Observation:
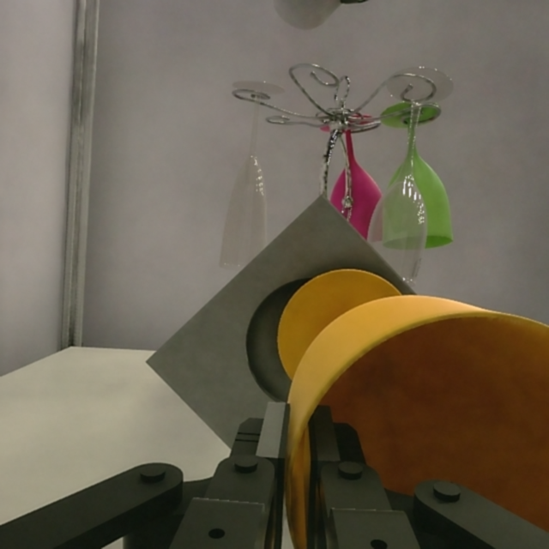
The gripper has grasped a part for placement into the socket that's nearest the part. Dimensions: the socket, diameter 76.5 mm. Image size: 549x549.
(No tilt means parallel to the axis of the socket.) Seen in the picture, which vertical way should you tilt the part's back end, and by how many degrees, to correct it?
Up, 4°
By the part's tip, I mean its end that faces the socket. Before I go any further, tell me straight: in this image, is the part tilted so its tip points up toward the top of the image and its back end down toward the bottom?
Yes
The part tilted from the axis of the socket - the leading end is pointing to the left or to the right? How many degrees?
1 degree right
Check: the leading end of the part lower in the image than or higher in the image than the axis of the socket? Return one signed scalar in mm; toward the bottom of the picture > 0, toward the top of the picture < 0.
-5.3
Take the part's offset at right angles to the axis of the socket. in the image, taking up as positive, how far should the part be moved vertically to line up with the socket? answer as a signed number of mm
-5.3 mm
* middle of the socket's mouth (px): [313, 345]
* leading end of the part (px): [346, 338]
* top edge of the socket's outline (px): [313, 277]
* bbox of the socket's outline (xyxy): [245, 277, 380, 413]
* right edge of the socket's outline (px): [380, 345]
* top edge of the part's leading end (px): [347, 269]
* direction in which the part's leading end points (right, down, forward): [-0.03, -0.09, 1.00]
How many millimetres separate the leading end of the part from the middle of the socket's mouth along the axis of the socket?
Can't tell exactly from nearly end-on: probably 0 to 20 mm. A side view would settle it.
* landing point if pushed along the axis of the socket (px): [344, 336]
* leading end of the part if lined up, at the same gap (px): [315, 348]
